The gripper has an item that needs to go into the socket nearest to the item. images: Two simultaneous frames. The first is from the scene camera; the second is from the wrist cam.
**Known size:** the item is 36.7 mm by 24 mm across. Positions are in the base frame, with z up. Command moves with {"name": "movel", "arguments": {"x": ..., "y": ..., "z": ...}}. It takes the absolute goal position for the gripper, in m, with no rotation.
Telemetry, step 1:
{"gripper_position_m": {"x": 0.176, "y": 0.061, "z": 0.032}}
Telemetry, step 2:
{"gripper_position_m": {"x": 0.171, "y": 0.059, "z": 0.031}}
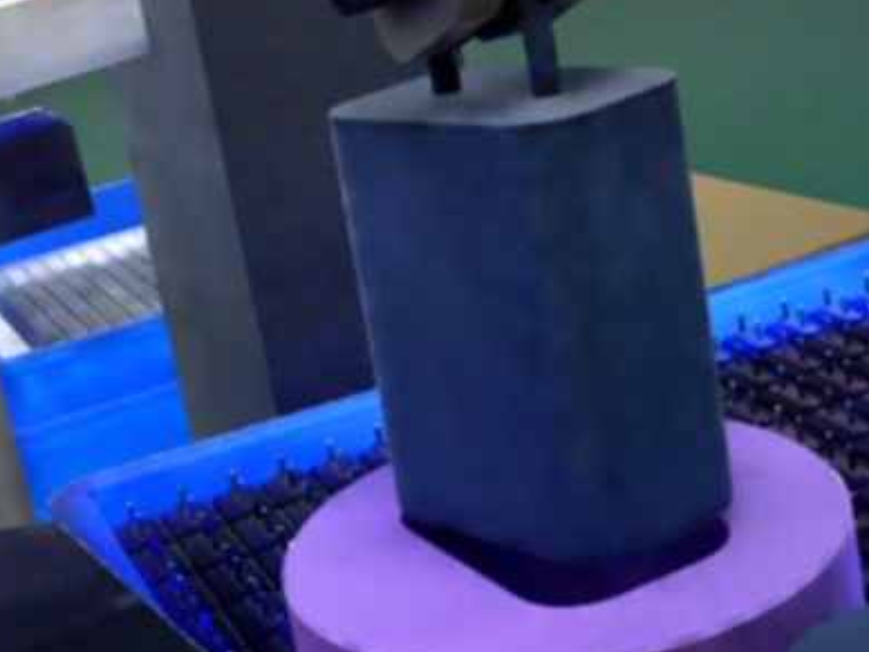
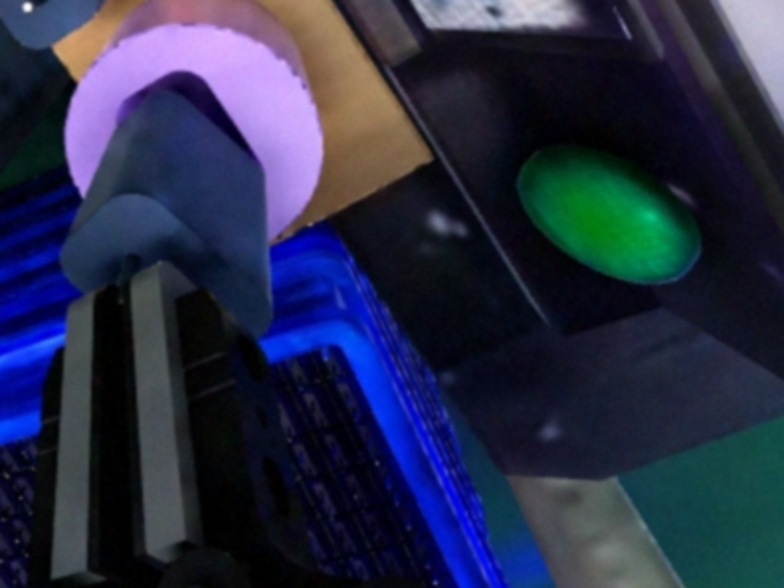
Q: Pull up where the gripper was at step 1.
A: {"x": 0.176, "y": 0.061, "z": 0.032}
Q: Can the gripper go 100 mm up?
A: {"name": "movel", "arguments": {"x": 0.171, "y": 0.059, "z": 0.131}}
